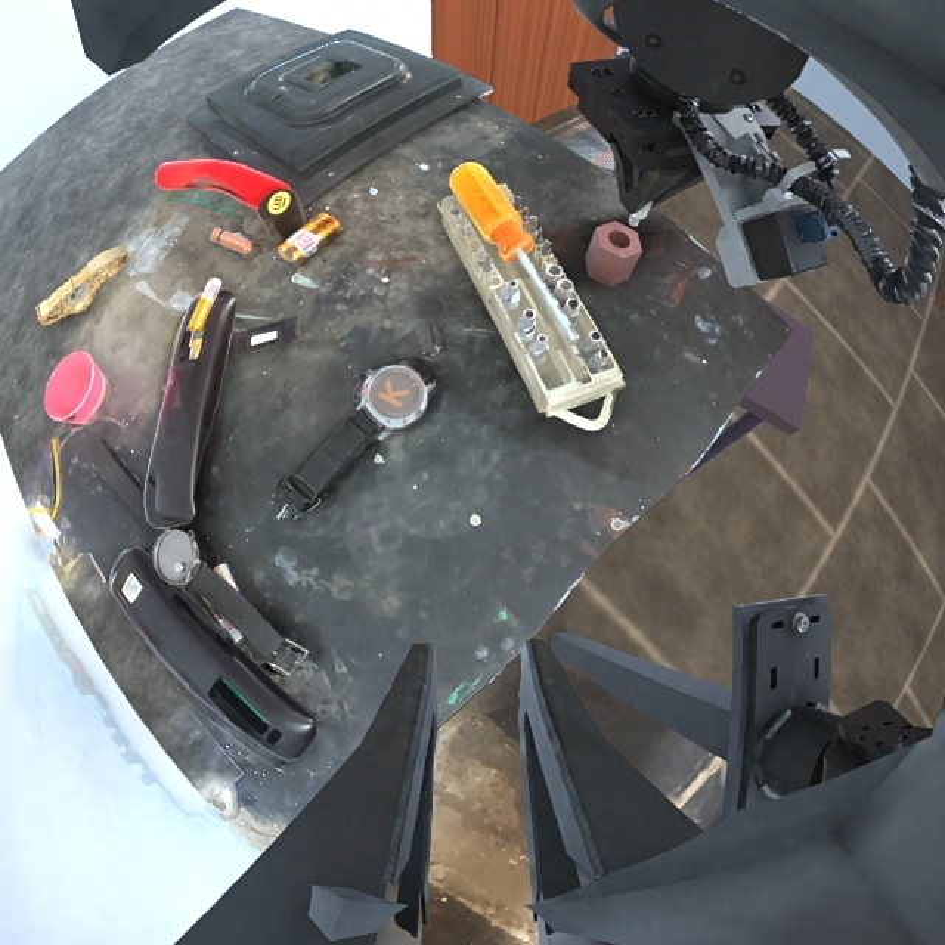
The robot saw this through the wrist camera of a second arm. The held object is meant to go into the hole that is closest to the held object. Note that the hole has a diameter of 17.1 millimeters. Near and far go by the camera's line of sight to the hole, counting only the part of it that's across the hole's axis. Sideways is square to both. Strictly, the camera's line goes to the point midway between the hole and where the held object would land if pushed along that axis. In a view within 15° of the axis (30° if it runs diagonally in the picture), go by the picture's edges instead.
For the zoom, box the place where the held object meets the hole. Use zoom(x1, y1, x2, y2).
zoom(550, 170, 700, 320)
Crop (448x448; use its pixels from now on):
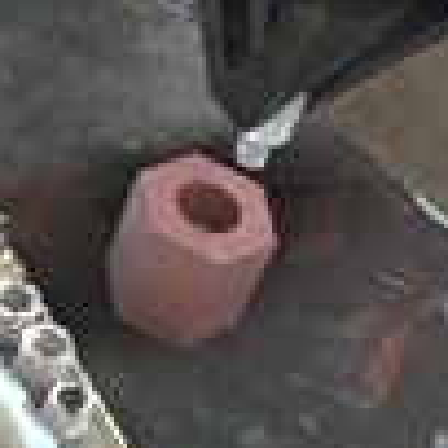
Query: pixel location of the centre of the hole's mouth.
(208, 206)
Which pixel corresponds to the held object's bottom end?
(249, 157)
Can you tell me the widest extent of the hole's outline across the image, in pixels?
70 px
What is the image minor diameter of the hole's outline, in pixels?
46 px
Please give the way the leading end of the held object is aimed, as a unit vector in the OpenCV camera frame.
[-0.02, 0.22, 0.98]
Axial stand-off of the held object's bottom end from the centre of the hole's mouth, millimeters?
25.4 mm
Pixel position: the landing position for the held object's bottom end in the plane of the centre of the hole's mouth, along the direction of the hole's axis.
(218, 225)
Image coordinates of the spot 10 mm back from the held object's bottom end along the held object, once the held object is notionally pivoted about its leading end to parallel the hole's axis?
(262, 129)
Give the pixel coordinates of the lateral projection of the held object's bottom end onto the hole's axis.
(238, 139)
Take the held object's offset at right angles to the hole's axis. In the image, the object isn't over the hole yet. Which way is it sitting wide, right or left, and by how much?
Right, 4.0 mm
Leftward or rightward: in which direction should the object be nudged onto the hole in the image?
Leftward
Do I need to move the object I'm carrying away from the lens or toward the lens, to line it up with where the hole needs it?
I need to move it away from the lens.
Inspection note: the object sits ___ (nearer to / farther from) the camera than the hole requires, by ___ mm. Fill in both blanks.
Nearer to, 4.4 mm
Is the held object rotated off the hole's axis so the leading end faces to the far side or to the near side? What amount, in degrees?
Hard to tell from this view: somewhere between 23 degrees to the near side and 8 degrees to the far side. I'd look again from closer, or from another side.
